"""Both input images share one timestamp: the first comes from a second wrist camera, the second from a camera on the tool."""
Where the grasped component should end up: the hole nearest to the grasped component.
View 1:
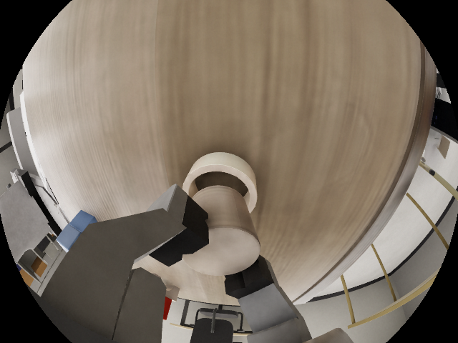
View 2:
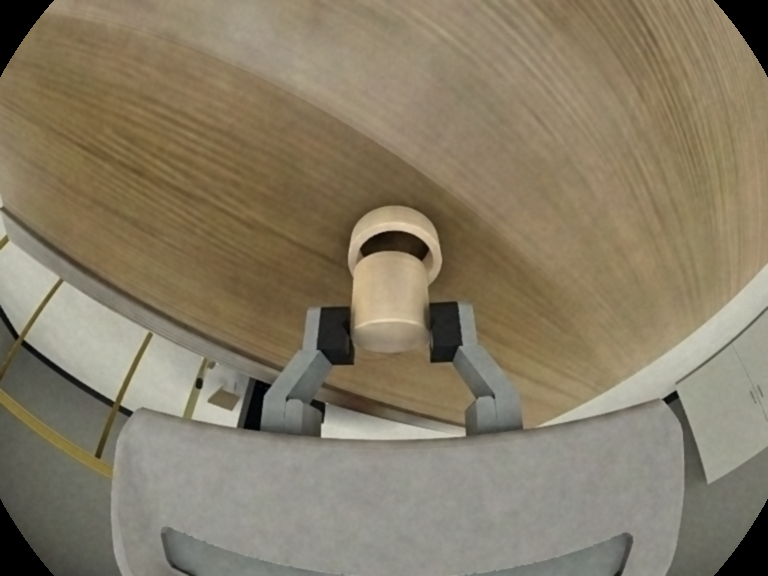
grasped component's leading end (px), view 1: (217,210)
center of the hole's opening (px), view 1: (218,198)
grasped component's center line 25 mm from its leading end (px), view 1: (220,248)
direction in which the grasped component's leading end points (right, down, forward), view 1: [-0.10, -0.38, 0.92]
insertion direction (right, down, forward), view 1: [0.08, -0.50, 0.86]
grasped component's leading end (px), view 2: (390,272)
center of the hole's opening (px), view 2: (394,263)
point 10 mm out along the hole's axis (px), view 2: (394,279)
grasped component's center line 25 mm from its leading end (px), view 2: (390,329)
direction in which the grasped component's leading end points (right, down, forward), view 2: [0.00, -0.84, 0.54]
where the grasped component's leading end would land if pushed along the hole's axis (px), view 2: (390,261)
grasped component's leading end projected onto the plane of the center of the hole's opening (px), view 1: (219,201)
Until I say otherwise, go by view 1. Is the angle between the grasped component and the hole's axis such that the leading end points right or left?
left
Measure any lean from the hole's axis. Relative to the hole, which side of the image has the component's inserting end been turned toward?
Left
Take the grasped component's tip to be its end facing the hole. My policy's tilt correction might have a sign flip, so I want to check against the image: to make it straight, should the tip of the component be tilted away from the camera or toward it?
The tip should be tilted toward the camera.
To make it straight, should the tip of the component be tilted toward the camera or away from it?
The tip should be tilted 10° toward the camera.
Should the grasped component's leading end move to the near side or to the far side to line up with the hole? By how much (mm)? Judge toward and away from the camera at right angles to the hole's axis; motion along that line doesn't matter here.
near side, 1.9 mm
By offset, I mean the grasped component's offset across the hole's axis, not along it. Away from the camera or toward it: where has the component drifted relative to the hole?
Away from it
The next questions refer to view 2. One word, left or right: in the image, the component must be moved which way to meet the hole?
right
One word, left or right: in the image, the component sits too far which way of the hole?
left
